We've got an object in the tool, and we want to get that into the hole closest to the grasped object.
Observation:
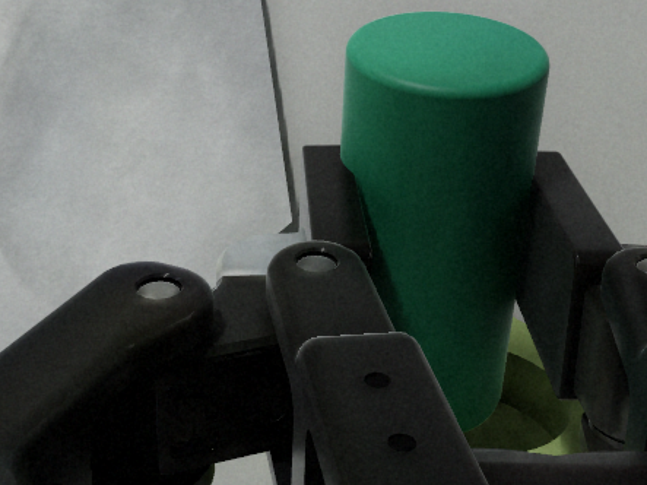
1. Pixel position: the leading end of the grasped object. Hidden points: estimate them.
(414, 381)
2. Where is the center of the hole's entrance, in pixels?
(470, 392)
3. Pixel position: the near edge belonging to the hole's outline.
(465, 451)
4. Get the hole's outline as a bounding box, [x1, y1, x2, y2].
[372, 341, 570, 454]
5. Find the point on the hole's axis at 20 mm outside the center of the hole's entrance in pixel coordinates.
(483, 288)
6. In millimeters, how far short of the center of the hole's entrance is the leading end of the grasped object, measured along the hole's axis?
1.9 mm
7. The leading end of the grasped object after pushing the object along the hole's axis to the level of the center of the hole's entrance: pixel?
(412, 391)
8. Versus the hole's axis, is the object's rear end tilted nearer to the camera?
Yes
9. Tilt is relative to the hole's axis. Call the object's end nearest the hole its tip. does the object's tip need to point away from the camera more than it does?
no
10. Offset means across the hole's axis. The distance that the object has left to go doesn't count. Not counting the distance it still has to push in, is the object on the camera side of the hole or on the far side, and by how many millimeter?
On the camera side, 2.4 mm.
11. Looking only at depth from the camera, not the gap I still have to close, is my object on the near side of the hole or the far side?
It's on the near side.
